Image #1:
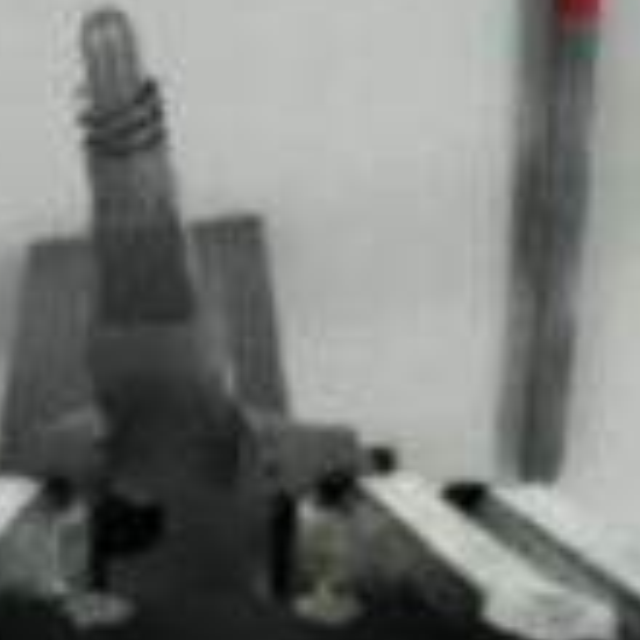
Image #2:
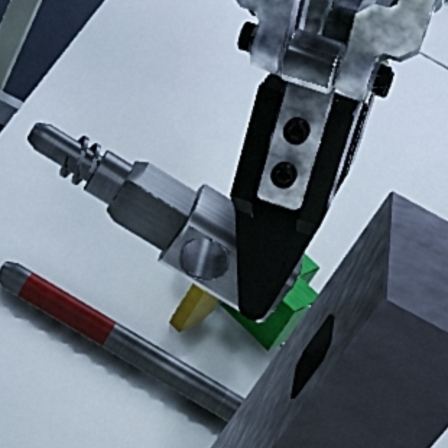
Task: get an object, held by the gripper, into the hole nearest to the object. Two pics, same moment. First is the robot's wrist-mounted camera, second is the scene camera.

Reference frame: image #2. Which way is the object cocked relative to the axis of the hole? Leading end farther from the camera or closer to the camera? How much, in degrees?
2 degrees farther
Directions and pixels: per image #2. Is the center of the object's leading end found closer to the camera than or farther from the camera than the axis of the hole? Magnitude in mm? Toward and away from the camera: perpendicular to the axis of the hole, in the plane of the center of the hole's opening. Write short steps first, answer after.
Image #2: leading end at [283, 284], hole at [312, 355]
Image #1: leading end at [177, 462], hole at [98, 521]
Let g be the gap along the axis, d the offset away from image #2's camera, and s the offset downward in image #2
s ≈ -11.4 mm
In image #2 it looks 14.0 mm out along the axis: 0.97 g + 0.23 d + 0.01 s = 14.0
In image #1 it looks 12.5 mm across the axis (right is positive): 0.91 d - 0.42 s = 12.5
Solving: g = 12.5 mm, d = 8.5 mm
Final answer: 8.5 mm farther
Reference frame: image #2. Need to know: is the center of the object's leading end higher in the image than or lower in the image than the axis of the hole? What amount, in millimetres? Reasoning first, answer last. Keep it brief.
Leading end at [283, 284], hole at [312, 355]
Gap along the axis ≈ 12.5 mm
Pushed straight in, it lands at [328, 308]
Its miss has a component of 48.2 px up in the image
Scale that way ≈ 4.22 px/mm
Offset = 48.2 / 4.22 = 11.4 mm
Final answer: 11.4 mm higher
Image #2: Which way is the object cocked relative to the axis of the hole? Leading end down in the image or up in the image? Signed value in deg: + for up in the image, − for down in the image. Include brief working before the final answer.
Leading end at [283, 284]
50 mm back along its center line: [104, 175]
If it were straight, that would be at [97, 186]
The difference has a component of 12.7 px up in the image
At about 4.27 px/mm, that's 12.7 / 4.27 = 3.0 mm
Its tail end leans asin(3.0 / 50) = 3° that way, so its leading end points down in the image
Final answer: -3
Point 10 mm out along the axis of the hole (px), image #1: [89, 467]
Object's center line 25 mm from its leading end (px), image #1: [154, 318]
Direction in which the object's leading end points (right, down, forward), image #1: [0.18, 0.91, 0.38]
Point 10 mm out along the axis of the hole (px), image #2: [275, 335]
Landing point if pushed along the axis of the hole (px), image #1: [187, 532]
